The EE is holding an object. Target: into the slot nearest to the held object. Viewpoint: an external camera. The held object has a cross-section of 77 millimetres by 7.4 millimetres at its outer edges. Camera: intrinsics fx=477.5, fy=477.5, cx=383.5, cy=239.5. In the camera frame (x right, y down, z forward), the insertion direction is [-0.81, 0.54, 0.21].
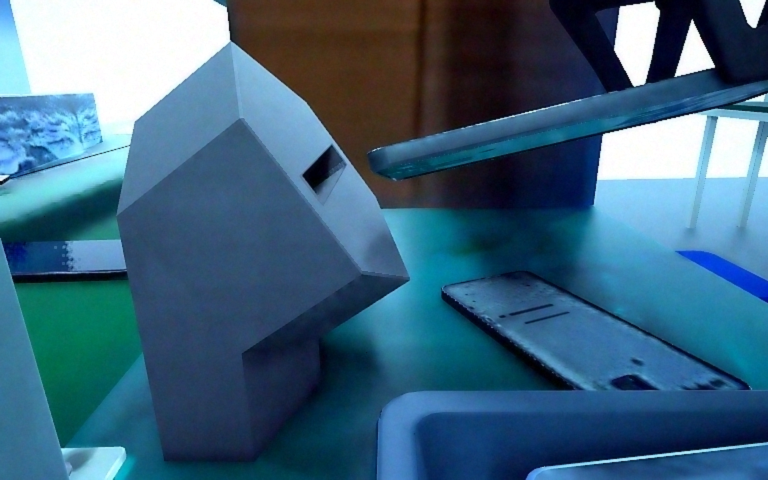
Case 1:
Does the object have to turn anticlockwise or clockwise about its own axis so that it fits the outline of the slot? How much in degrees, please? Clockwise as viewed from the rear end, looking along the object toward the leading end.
anticlockwise, 16 degrees

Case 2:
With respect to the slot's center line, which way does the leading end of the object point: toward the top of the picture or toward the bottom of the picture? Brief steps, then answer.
Leading end at (380,169)
50 mm back along its center line: (497,142)
If it were straight, that would be at (480,99)
The difference has a component of 45.2 px toward the bottom of the picture
At about 2.44 px/mm, that's 45.2 / 2.44 = 18.5 mm
Its rear end leans asin(18.5 / 50) = 22° that way, so its leading end points toward the top of the picture
So: up

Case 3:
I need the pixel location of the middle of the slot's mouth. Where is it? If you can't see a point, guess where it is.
(328,168)

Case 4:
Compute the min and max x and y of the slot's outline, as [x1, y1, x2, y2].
[301, 144, 346, 203]

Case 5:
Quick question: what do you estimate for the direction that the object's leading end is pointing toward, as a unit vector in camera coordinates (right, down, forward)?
[-0.97, 0.20, 0.15]

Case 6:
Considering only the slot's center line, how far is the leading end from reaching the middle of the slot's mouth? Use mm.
18.9 mm

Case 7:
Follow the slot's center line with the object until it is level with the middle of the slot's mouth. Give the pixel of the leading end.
(345,194)
